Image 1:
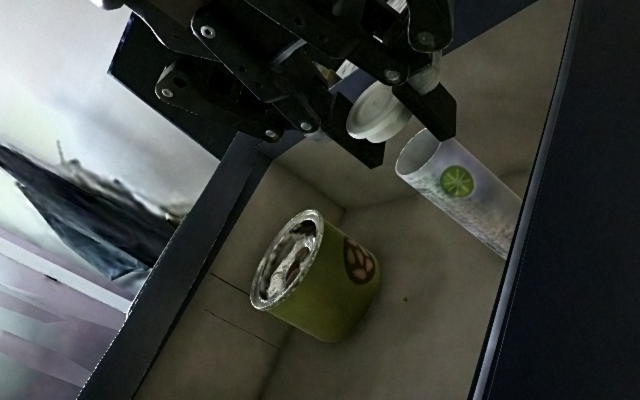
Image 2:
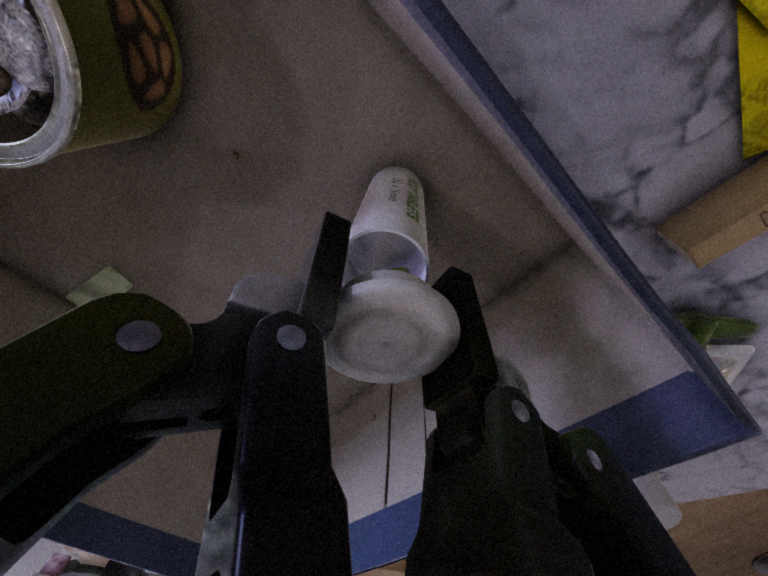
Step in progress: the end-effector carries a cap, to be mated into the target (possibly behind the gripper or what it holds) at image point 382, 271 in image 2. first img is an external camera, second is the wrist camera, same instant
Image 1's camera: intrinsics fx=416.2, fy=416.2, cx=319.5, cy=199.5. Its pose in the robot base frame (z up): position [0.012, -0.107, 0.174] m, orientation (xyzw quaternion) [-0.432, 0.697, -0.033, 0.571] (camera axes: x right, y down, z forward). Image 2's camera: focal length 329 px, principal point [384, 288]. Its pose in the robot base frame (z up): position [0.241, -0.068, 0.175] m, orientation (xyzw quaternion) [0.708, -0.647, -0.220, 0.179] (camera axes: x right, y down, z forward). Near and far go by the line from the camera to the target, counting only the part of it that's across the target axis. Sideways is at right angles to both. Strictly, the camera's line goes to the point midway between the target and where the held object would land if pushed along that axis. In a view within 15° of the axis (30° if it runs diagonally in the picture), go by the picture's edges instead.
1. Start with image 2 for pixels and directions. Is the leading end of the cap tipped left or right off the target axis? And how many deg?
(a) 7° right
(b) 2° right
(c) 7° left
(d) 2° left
c
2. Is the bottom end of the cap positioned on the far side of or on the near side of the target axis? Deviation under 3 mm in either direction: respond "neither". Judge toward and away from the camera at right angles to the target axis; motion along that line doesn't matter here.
neither
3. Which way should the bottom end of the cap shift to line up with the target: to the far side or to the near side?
Far side
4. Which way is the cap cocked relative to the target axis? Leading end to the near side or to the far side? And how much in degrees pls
Near side, 7°
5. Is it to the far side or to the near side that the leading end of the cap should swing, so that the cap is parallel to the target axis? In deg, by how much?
Far side, 7°
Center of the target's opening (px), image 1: [418, 150]
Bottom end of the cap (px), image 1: [390, 118]
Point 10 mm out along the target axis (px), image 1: [403, 138]
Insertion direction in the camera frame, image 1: [0.77, 0.54, 0.34]
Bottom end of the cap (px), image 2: [386, 311]
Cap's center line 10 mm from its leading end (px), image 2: [387, 339]
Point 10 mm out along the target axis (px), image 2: [379, 288]
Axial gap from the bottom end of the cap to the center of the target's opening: 21 mm
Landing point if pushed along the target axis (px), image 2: [391, 271]
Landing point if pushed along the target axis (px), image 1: [422, 146]
